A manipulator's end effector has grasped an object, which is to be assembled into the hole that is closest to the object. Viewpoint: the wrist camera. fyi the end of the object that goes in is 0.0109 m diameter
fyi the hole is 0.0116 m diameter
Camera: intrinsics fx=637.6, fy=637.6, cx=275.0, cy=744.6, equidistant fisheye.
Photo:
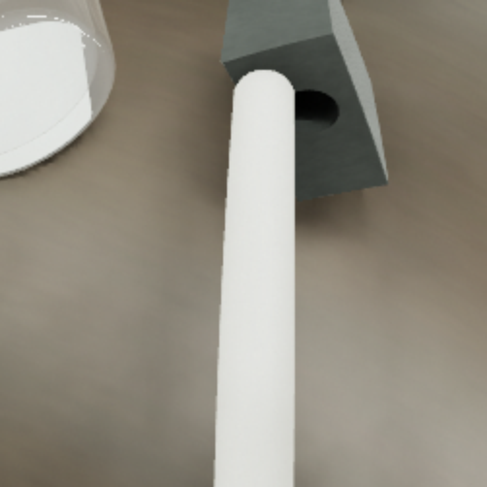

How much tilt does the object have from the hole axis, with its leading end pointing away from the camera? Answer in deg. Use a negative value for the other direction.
-10

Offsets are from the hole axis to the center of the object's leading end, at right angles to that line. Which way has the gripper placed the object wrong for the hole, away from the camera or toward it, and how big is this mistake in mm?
Toward the camera, 8.3 mm.

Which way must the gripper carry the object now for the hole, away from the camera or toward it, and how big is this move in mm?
Away from the camera, 8.3 mm.
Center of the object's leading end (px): [264, 84]
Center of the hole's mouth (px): [309, 111]
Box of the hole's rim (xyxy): [278, 89, 339, 132]
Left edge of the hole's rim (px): [278, 111]
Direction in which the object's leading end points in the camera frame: [0.01, -0.99, -0.17]
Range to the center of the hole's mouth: 14.5 cm
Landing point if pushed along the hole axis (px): [264, 80]
